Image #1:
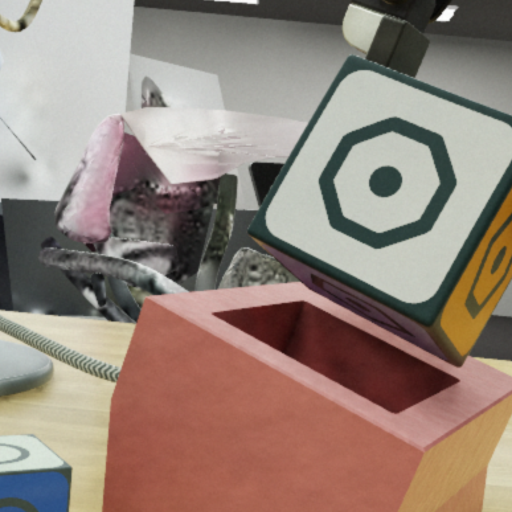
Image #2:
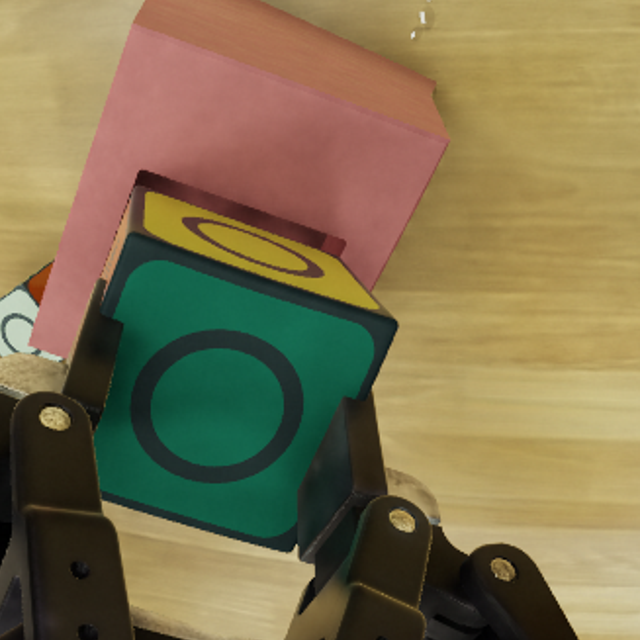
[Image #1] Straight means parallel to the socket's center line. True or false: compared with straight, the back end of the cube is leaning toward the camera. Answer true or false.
false

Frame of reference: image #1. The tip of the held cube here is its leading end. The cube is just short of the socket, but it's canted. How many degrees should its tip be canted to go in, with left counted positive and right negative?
-8°

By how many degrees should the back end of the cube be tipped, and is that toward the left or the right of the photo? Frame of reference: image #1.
8°, toward the left.

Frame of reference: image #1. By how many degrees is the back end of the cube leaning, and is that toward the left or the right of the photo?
8°, toward the right.
